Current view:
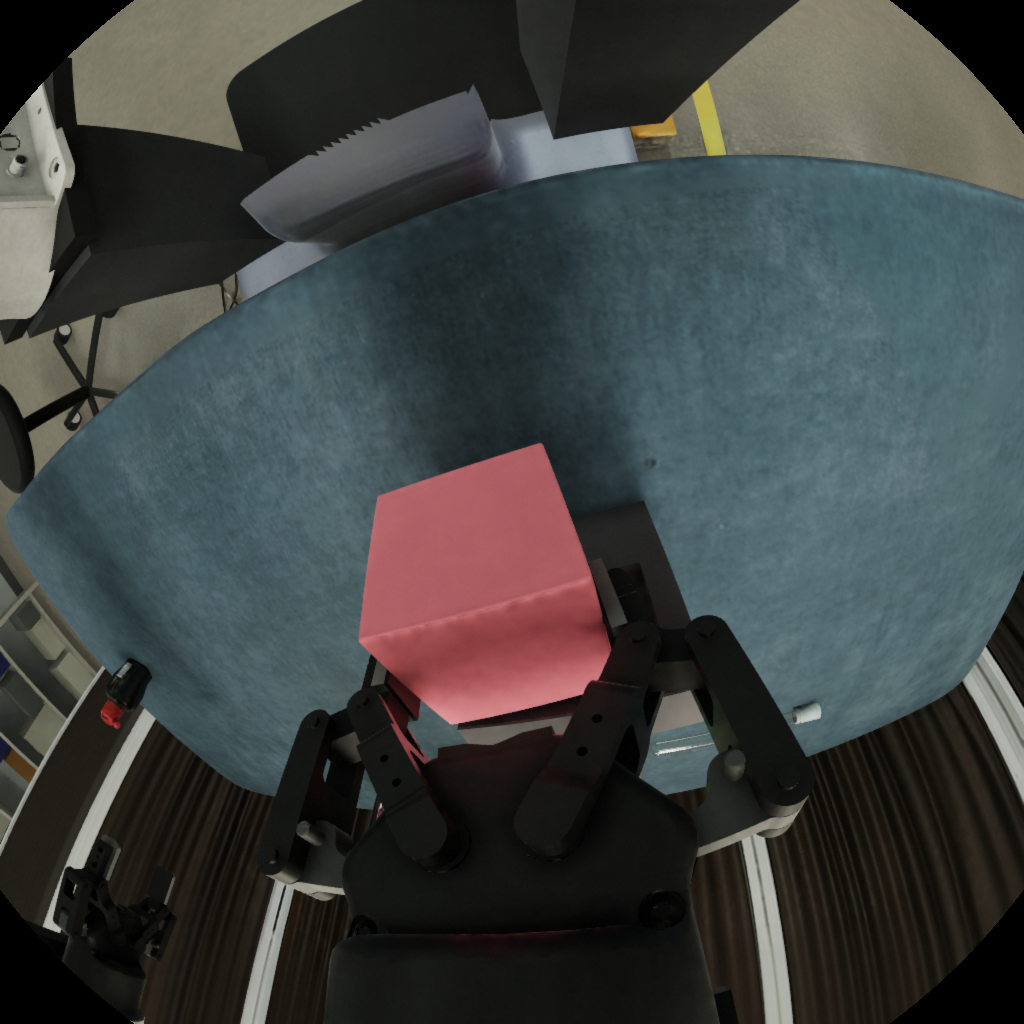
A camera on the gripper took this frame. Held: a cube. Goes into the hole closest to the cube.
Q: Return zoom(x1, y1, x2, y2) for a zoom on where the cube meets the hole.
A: zoom(360, 350, 850, 840)
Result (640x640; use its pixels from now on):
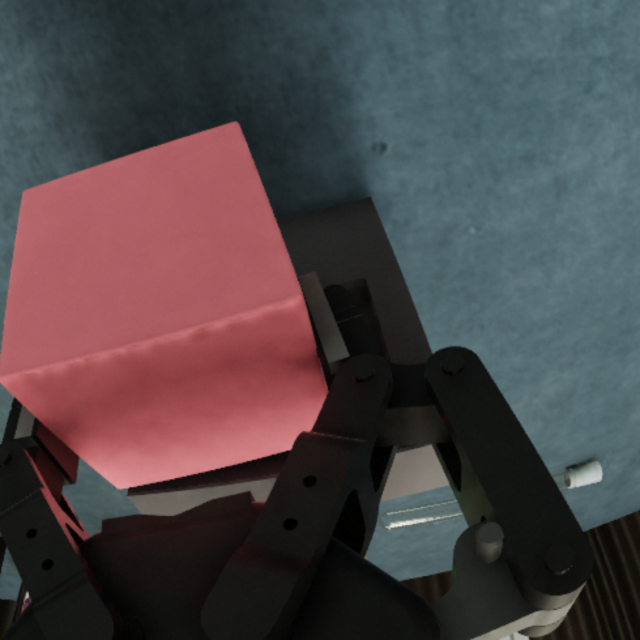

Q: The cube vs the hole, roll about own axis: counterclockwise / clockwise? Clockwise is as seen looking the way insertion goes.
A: counterclockwise

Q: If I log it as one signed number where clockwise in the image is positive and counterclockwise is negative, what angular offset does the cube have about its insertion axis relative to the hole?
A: -6°

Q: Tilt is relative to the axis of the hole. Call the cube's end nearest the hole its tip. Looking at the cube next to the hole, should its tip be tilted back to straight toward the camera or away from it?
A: Its tip should be tilted back toward the camera.

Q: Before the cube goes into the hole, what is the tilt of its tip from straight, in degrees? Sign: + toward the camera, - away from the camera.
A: -11°

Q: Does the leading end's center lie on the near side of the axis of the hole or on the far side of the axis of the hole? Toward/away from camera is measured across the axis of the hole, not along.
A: near side

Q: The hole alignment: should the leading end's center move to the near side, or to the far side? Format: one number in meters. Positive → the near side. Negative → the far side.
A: -0.0035

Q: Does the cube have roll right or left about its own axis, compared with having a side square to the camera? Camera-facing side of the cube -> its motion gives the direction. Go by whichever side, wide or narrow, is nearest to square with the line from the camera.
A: left

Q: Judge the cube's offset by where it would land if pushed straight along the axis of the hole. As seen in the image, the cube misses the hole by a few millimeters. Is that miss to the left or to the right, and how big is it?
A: To the left, 26.6 mm

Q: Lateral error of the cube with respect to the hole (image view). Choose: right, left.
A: Left

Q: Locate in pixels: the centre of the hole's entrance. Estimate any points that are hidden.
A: (285, 359)

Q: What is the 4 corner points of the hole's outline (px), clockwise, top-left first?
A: (194, 315), (365, 276), (405, 415), (184, 457)

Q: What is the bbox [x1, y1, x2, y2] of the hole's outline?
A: [184, 276, 405, 457]

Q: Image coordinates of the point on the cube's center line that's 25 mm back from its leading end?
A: (187, 336)

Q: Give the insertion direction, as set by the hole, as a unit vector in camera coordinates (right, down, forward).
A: [0.30, 0.82, 0.49]

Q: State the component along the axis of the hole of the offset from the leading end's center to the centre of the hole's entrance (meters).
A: 0.0094

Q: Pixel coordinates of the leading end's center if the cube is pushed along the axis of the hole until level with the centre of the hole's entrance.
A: (217, 393)

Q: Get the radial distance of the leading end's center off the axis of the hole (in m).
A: 0.0269
